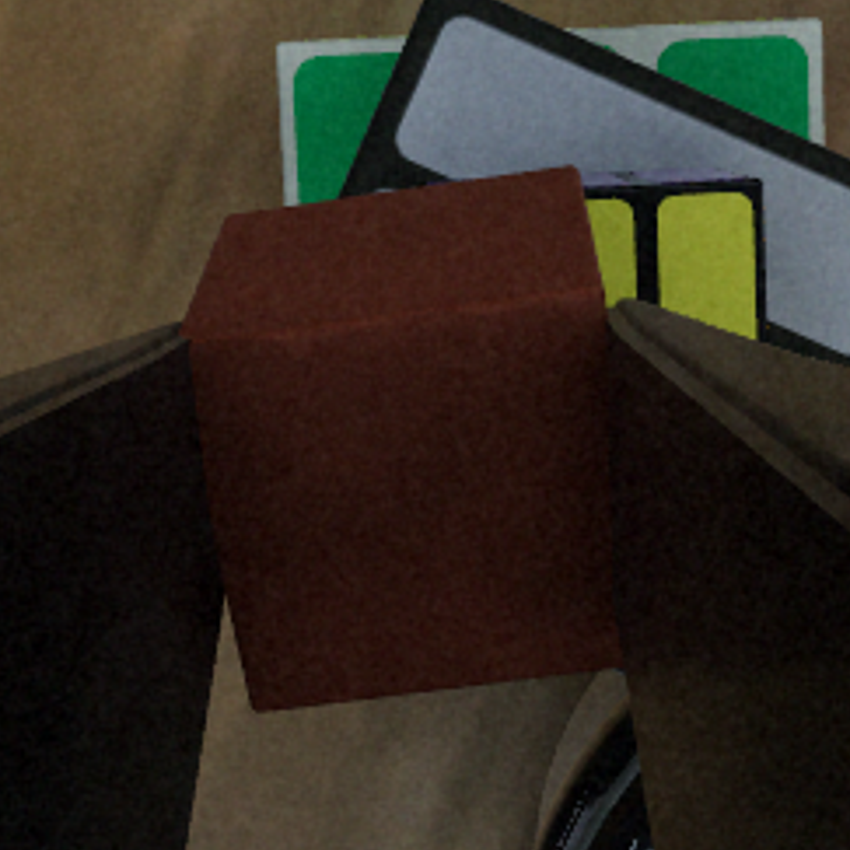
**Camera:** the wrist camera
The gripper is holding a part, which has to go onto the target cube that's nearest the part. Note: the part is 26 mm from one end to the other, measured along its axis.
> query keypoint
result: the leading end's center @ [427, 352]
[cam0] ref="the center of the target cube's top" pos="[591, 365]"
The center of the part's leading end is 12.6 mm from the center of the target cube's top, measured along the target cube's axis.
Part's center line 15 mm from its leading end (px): [422, 439]
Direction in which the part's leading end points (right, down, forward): [0.01, -0.37, 0.93]
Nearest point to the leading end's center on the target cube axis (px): [602, 389]
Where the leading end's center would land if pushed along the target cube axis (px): [431, 330]
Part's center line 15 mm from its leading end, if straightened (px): [420, 384]
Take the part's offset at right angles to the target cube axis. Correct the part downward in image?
Yes
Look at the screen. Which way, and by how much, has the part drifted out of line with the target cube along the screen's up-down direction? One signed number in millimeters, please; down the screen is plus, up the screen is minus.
-2.7 mm
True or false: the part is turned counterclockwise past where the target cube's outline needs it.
True
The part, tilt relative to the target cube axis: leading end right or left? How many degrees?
0.6 deg left
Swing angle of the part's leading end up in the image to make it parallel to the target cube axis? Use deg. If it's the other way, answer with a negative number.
-14.5
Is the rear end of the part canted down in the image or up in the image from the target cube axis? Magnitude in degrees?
14.5 deg down
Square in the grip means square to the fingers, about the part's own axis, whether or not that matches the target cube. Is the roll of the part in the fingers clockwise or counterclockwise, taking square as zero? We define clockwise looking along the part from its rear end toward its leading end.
Counterclockwise
